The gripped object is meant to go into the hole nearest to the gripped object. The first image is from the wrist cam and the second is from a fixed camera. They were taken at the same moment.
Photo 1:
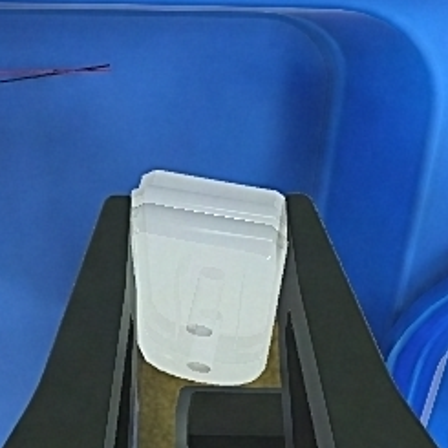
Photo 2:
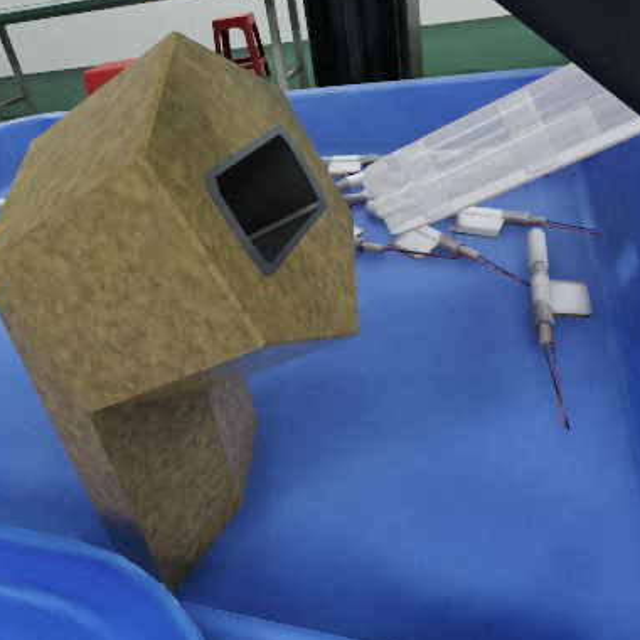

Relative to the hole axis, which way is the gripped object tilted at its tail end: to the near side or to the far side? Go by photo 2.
Far side
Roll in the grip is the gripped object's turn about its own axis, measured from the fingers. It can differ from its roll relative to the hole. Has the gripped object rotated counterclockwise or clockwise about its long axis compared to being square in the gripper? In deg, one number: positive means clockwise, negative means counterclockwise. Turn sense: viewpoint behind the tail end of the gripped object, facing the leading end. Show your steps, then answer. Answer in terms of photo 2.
Across its leading end, its midline runs from (361, 171) to (390, 235)
Square in the fingers, that would run from (359, 173) to (392, 233)
So it's rolled about 13° clockwise
=> 13
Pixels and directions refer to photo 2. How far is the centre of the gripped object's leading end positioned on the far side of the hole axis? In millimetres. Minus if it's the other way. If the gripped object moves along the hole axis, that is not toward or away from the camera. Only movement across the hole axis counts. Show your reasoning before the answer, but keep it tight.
Photo 2: leading end at (376, 203), hole at (275, 192)
Photo 1: leading end at (204, 358), hole at (253, 424)
Let g be the gap along the axis, d the offset away from photo 2's camera, and s the offset downward in photo 2
s ≈ 7.6 mm
In photo 2 it looks 12.1 mm out along the axis: 0.89 g + 0.46 d - 0.02 s = 12.1
In photo 1 it looks -12.0 mm across the axis (right is positive): -0.98 d - 0.2 s = -12.0
Solving: g = 8.2 mm, d = 10.7 mm
=> 10.7
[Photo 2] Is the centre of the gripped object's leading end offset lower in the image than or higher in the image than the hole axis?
Lower
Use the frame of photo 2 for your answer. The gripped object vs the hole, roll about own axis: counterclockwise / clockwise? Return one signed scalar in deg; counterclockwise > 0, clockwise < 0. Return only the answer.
-12
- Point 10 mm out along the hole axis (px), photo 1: (260, 406)
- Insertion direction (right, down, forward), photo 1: [-0.07, 0.65, 0.76]
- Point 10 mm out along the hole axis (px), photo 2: (337, 159)
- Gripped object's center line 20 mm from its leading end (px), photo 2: (512, 140)
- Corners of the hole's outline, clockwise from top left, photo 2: (211, 179), (281, 131), (322, 202), (266, 268)
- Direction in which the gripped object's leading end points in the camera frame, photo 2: [-0.83, 0.36, 0.42]
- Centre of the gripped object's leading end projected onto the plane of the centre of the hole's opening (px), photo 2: (328, 226)
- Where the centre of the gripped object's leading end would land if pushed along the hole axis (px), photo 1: (201, 374)
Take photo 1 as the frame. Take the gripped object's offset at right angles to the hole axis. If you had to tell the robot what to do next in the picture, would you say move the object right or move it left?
I'd say move it right.
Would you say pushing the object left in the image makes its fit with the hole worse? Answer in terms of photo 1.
Yes
